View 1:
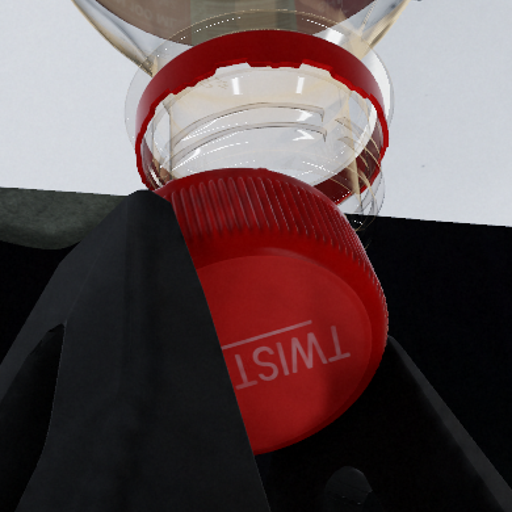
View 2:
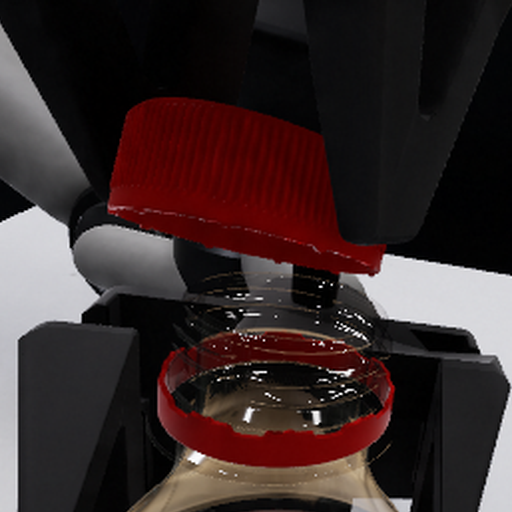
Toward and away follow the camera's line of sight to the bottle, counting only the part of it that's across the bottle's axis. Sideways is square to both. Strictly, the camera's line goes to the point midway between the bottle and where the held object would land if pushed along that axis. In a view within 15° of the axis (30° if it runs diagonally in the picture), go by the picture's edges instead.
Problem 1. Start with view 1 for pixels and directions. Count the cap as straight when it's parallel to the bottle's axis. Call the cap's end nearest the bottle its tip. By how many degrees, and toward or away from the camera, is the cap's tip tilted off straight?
22 degrees, away from the camera.
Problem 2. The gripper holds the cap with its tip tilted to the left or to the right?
The tip is tilted to the left.
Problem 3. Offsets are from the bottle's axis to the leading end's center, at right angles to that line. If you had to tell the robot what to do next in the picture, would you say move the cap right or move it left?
I'd say move it right.
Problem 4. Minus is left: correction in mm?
4.8 mm
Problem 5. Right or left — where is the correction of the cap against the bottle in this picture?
Right
